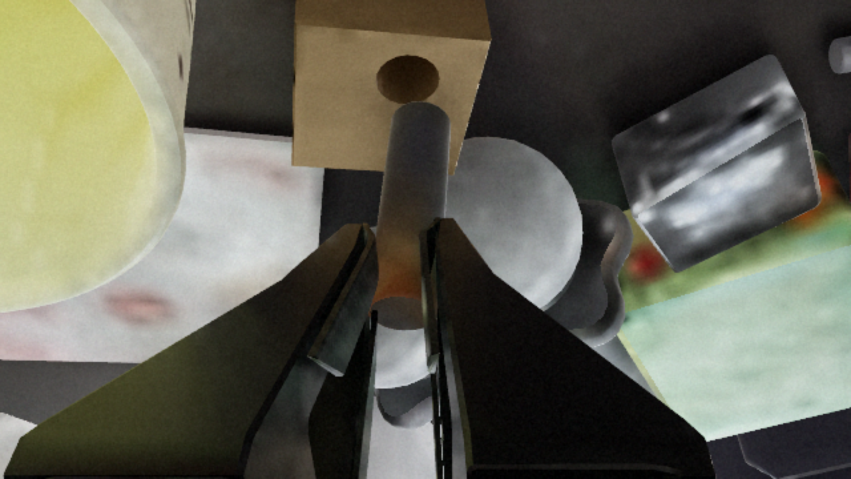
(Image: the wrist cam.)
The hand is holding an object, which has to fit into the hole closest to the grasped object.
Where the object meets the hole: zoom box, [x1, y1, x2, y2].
[270, 50, 580, 360]
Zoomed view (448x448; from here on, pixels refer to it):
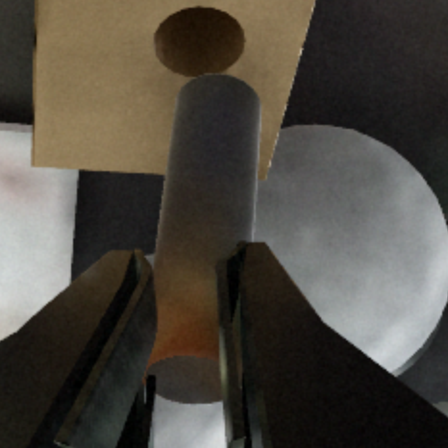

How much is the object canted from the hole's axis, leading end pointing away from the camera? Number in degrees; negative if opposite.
1

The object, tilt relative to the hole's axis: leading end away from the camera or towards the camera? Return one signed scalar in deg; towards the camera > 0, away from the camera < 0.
-1

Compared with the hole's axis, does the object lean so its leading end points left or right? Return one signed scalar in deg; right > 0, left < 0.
7

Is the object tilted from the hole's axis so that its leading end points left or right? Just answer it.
right

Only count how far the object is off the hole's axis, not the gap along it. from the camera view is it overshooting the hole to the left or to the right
to the right

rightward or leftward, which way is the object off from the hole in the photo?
rightward

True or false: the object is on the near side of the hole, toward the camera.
False
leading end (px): (218, 103)
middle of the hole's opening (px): (199, 43)
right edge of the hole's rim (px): (245, 39)
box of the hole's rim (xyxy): [152, 6, 245, 77]
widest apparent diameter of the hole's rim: 93 px
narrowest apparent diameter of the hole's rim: 70 px
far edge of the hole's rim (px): (202, 77)
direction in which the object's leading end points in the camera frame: [0.07, -0.80, 0.60]
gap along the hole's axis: 10 mm
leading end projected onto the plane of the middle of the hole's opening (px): (214, 59)
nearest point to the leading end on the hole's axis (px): (202, 87)
